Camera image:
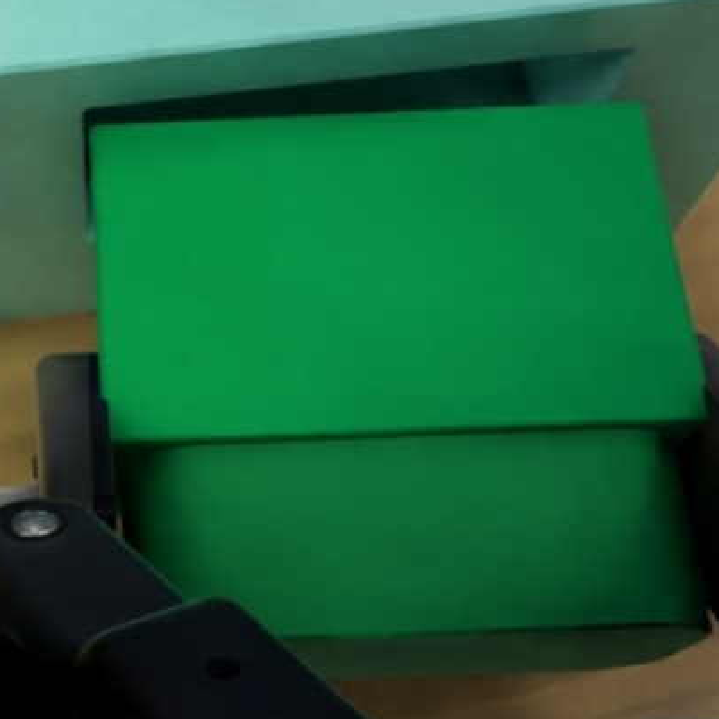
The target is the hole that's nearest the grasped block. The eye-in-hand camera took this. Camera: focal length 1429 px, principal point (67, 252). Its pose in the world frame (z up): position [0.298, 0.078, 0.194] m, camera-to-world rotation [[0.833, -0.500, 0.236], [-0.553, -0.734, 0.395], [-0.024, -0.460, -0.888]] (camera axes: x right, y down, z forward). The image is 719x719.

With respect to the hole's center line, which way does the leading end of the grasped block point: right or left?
right

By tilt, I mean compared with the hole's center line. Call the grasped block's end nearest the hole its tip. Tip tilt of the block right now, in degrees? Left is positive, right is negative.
-5°

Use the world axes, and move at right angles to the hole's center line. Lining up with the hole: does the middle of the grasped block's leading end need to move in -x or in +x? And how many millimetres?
+x, 0.1 mm

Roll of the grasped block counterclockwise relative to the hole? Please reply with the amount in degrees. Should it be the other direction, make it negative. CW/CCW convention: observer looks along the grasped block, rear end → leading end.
1

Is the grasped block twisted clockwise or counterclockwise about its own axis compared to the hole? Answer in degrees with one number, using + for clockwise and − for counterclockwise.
-1

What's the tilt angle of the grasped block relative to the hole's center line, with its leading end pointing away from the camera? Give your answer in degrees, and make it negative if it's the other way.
-1

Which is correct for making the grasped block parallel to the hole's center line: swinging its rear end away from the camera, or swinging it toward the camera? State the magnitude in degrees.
toward, 1°

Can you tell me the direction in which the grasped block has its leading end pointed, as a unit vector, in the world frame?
[0.53, 0.85, 0.04]

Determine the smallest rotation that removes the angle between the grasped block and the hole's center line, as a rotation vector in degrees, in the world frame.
[-2, 1, 5]

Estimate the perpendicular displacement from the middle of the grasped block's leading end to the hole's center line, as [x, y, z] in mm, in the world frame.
[0.1, -0.1, -0.3]

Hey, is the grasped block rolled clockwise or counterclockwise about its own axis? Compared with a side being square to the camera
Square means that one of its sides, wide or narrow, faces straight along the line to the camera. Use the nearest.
clockwise
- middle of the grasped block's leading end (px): (346, 176)
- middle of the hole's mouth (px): (341, 152)
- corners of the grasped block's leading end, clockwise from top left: (89, 124), (644, 99), (568, 221), (95, 241)
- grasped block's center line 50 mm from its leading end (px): (398, 579)
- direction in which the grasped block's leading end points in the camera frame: [-0.03, -0.91, 0.42]
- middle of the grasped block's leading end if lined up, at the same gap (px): (347, 177)
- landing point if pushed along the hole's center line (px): (340, 151)
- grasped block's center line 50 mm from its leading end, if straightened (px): (441, 572)
